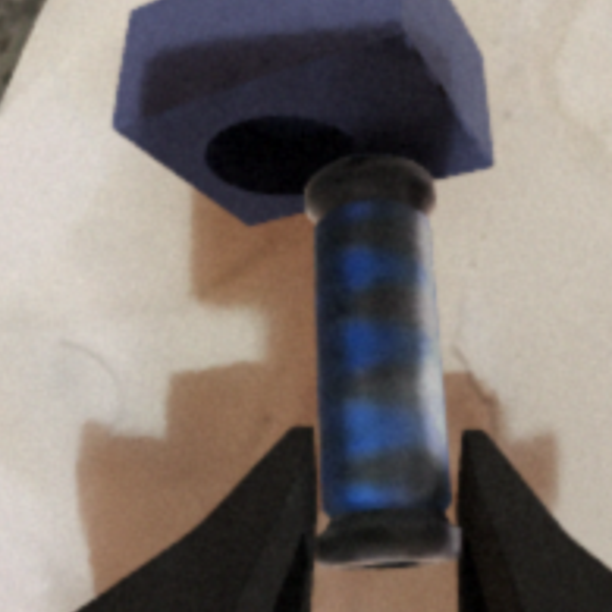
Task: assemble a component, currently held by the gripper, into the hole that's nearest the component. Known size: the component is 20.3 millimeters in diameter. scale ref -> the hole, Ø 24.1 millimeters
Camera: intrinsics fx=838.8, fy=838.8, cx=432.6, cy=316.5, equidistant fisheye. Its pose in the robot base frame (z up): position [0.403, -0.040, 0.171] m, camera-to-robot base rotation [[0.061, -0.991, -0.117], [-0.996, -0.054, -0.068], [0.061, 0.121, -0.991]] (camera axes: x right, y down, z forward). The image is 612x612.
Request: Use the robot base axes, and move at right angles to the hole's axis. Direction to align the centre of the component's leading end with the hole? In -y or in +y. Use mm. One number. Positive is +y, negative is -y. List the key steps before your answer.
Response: Move right ≈ -13.7 mm, along [0.06, -1.00, -0.07]
Move away from the camera ≈ -3.6 mm, along [-0.45, 0.03, -0.89]
y: -13.7 × -1.0 + -3.6 × 0.03 = 13.6 mm
Answer: 13.6

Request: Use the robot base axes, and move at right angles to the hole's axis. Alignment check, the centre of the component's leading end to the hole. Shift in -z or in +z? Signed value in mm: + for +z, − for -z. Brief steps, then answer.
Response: Move right ≈ -13.7 mm, along [0.06, -1.00, -0.07]
Move away from the camera ≈ -3.6 mm, along [-0.45, 0.03, -0.89]
z: -13.7 × -0.07 + -3.6 × -0.89 = 4.2 mm
Answer: 4.2

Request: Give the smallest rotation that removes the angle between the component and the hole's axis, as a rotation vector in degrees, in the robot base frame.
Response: [0, -1, -1]

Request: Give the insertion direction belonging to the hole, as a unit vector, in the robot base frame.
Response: [0.89, 0.08, -0.45]

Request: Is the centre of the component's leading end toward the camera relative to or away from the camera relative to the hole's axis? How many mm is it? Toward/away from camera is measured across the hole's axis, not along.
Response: away, 3.6 mm

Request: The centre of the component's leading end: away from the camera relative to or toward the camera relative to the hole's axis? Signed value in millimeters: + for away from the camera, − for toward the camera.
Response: 3.6

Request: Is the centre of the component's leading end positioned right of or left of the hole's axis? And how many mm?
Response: right, 13.7 mm

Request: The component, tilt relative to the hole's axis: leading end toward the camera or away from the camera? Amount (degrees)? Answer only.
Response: away, 1°
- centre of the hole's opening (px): (282, 158)
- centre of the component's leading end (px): (370, 185)
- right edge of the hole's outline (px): (360, 158)
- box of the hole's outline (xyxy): [204, 116, 360, 195]
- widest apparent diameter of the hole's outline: 156 px
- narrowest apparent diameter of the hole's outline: 79 px
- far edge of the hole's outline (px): (286, 195)
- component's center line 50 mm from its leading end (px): (386, 505)
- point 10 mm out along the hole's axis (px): (281, 216)
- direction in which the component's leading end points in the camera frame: [-0.07, -0.93, 0.35]
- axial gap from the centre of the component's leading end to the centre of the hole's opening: 2.8 mm
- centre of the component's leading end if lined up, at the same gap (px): (282, 174)
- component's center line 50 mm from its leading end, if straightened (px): (382, 506)
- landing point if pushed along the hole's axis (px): (369, 169)
